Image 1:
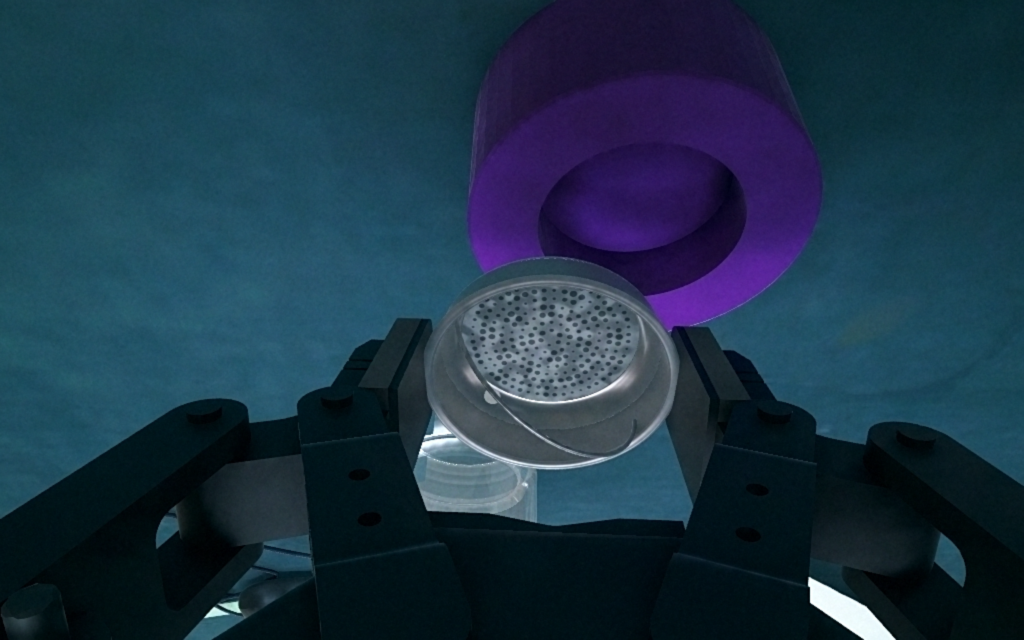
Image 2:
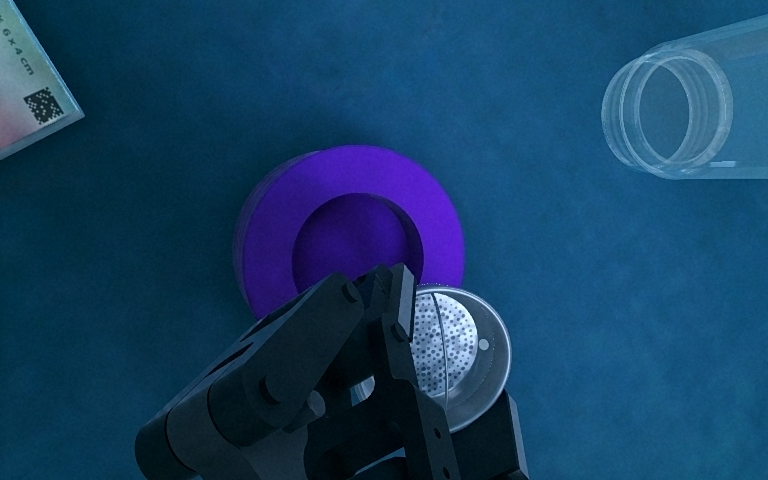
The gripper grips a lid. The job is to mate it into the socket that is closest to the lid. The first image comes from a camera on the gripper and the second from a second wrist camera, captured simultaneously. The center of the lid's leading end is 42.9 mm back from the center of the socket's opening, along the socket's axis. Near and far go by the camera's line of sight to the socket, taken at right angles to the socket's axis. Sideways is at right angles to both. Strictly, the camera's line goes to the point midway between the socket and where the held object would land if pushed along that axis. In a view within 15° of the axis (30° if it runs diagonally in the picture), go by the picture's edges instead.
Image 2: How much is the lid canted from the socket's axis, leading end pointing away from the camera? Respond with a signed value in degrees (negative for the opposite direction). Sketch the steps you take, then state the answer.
Leading end at x=423, y=345
30 mm back along its center line: x=446, y=386
If it were straight, that would be at x=460, y=370
The difference has a component of 3.9 px nearer to the camera
At about 3.04 px/mm, that's 3.9 / 3.04 = 1.3 mm
Its back end leans asin(1.3 / 30) = 2° that way, so its leading end points further from the camera
Answer: 2
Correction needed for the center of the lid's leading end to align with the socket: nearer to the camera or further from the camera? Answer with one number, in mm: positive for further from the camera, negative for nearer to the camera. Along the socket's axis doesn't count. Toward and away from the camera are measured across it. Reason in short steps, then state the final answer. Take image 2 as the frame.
Image 2: leading end at x=423, y=345, socket at x=359, y=261
Image 1: leading end at x=550, y=336, socket at x=640, y=227
Let g be the gap along the axis, d the offset away from image 2's camera, and s the offset downward in image 2
s ≈ 15.5 mm
In image 2 it looks 30.8 mm out along the axis: 0.3 g + 0.95 d - 0.1 s = 30.8
In image 1 it looks 20.0 mm out along the axis: 0.69 g + 0.09 d - 0.72 s = 20.0
Solving: g = 42.5 mm, d = 20.6 mm
Answer: -20.6
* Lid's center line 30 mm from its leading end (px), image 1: x=549, y=438
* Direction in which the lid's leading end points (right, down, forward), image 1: [0.04, -0.61, 0.79]
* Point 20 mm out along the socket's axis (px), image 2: x=374, y=267
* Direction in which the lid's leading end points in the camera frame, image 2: [-0.17, -0.24, 0.96]
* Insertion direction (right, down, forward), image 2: [-0.31, -0.09, 0.95]
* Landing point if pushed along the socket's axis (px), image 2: x=383, y=319
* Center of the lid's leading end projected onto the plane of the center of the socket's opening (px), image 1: x=546, y=204
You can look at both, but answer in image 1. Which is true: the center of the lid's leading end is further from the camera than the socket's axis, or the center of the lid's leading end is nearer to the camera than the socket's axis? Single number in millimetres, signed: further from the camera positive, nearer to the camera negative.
-11.0
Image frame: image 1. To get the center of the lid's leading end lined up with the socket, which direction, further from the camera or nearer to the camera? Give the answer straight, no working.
Further
